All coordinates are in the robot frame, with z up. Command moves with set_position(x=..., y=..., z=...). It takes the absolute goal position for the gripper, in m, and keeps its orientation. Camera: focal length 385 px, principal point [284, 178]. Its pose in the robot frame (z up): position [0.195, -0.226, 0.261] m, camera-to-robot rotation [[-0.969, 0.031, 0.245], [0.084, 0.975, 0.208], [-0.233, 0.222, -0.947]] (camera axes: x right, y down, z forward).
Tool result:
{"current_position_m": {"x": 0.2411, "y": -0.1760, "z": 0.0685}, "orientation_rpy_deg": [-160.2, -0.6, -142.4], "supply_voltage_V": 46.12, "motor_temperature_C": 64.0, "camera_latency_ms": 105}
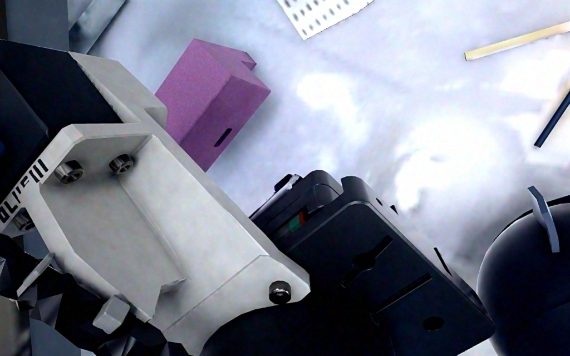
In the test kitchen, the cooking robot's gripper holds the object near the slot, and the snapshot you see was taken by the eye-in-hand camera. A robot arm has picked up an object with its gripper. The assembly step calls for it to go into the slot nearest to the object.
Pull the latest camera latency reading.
105 ms

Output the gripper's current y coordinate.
-0.1760 m
